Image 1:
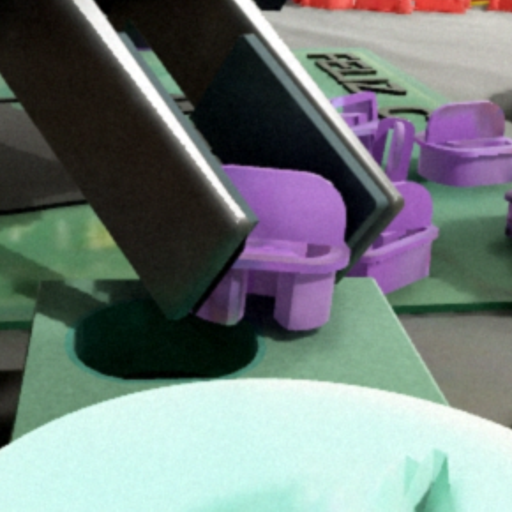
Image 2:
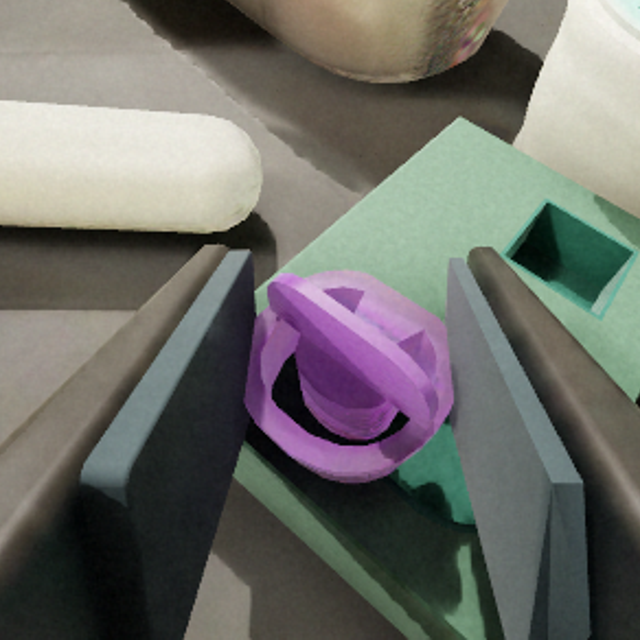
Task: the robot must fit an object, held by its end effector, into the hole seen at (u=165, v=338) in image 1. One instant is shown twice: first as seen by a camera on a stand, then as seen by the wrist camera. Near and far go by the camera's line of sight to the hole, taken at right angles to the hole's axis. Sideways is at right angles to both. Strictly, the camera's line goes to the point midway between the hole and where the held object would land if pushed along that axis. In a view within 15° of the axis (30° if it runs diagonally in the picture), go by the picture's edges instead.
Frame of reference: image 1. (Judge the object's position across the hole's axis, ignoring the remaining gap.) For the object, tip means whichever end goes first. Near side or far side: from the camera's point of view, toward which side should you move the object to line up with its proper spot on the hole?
Near side

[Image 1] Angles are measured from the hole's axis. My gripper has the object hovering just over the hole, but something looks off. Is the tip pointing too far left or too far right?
Too far left.

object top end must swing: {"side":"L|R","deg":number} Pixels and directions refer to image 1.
{"side":"L","deg":5}

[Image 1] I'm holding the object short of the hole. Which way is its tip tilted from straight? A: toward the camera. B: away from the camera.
A

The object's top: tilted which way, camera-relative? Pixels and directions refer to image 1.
Away from the camera.

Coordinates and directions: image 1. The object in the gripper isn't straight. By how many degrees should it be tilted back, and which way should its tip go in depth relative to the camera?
5°, tip away from the camera

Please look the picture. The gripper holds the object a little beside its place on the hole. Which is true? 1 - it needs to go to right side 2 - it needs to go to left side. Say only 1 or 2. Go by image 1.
2

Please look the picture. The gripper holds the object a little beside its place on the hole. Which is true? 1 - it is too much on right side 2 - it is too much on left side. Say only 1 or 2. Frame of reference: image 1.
1

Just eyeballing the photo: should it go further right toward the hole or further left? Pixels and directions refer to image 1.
It should go further left.
